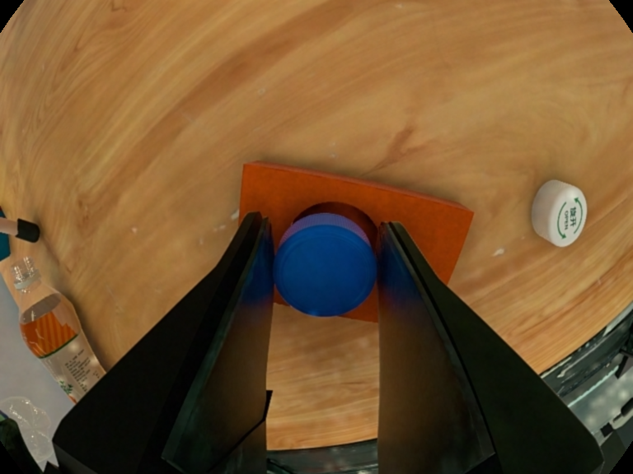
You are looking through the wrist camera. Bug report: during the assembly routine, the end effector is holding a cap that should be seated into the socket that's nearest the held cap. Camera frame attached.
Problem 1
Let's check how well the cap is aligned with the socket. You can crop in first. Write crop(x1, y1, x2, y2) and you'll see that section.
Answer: crop(270, 150, 440, 320)
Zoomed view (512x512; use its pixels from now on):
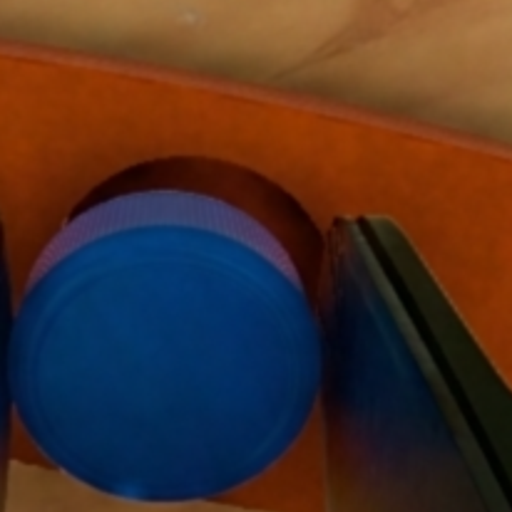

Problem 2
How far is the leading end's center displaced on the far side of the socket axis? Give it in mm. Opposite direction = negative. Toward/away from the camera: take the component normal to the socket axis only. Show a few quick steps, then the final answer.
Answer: Leading end at [163, 328], socket at [189, 298]
Gap along the axis ≈ 14.3 mm
Pushed straight in, it lands at [173, 278]
Its miss has a component of 17.5 px towards the camera
Scale that way ≈ 7.43 px/mm
Offset = 17.5 / 7.43 = 2.4 mm
Answer: -2.4

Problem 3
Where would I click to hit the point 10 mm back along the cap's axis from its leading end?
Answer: [164, 374]

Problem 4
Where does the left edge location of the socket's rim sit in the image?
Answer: [46, 274]

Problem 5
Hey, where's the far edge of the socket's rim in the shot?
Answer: [168, 419]

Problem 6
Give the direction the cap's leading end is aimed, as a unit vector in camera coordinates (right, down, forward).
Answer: [0.03, -0.35, 0.93]

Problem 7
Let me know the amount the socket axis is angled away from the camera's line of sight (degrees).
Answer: 24 degrees
